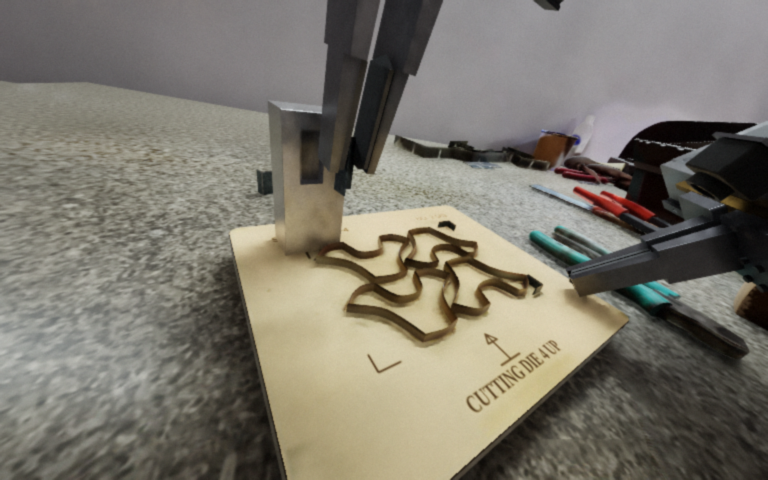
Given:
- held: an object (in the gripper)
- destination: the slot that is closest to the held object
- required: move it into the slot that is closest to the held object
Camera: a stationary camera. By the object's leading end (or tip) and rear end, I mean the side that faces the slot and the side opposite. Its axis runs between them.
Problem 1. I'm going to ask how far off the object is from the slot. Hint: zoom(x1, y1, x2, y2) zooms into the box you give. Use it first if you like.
zoom(260, 110, 370, 220)
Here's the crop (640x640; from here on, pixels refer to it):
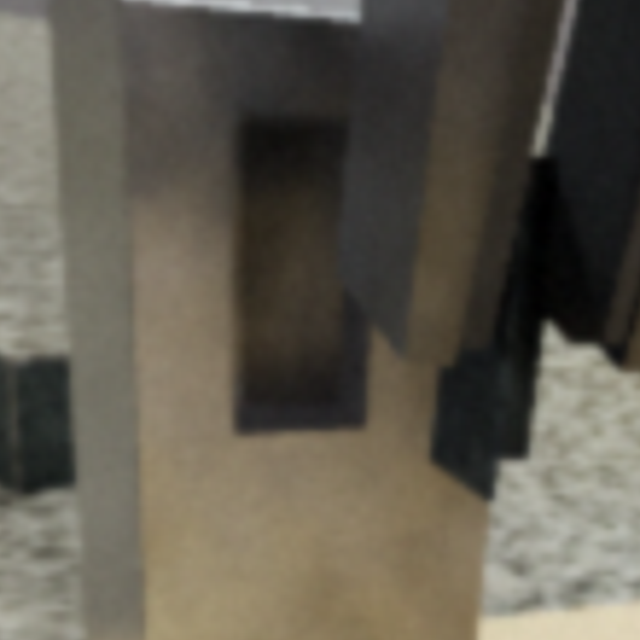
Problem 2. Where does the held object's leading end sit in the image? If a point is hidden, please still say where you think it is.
[492, 310]
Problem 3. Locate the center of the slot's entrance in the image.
[305, 282]
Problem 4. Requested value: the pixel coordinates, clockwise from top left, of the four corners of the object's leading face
[456, 143], [562, 159], [523, 458], [423, 456]
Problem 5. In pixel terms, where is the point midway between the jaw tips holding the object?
[504, 315]
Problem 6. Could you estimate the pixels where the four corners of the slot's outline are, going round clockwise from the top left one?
[234, 112], [380, 120], [366, 428], [234, 435]
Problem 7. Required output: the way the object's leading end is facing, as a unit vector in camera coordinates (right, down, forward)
[-0.55, -0.44, 0.71]
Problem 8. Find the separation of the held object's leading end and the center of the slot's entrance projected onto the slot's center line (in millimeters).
20.5
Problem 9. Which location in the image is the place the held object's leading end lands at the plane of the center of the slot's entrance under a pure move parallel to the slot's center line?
[394, 239]
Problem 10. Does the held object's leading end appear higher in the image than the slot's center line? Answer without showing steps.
Yes
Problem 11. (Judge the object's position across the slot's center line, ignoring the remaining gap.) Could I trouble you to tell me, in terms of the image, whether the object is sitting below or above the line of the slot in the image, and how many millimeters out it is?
Above, 2.2 mm
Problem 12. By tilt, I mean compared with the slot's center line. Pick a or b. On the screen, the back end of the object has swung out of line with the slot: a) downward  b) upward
b
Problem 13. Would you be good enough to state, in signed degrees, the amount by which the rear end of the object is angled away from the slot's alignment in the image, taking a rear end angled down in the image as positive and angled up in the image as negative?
-5°
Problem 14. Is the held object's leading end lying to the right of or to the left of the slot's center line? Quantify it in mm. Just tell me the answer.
8.8 mm right
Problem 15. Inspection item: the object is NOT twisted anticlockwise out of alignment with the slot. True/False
True
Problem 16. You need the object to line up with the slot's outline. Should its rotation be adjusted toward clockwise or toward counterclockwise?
It should be adjusted toward counterclockwise.
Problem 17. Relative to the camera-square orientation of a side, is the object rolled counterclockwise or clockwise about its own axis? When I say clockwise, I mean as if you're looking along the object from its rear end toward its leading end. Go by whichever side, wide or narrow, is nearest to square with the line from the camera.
Counterclockwise
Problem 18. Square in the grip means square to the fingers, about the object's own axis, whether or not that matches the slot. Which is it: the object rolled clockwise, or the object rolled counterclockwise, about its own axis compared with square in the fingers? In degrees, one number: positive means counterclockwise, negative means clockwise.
0
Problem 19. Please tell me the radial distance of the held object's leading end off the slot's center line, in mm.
9.1
